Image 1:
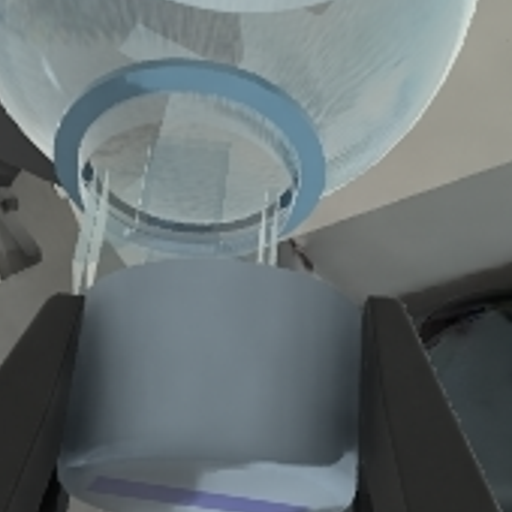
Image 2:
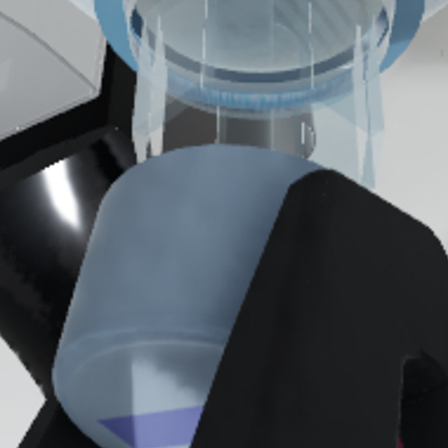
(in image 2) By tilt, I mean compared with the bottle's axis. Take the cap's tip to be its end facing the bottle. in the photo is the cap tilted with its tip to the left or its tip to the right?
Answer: right

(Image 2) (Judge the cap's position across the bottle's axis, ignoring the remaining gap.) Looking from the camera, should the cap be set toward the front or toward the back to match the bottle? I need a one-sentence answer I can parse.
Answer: It should be set toward the front.

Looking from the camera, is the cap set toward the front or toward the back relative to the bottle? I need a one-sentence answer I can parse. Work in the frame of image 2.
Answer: It is set toward the back.

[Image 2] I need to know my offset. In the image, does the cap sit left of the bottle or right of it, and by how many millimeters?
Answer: Left of it, 0.6 mm

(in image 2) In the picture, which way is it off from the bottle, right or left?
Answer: left

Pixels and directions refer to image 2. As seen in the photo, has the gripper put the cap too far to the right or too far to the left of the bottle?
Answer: It has put it too far to the left.

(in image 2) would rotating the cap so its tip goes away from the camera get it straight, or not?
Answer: no

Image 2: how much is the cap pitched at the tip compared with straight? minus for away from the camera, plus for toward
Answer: -7.9°
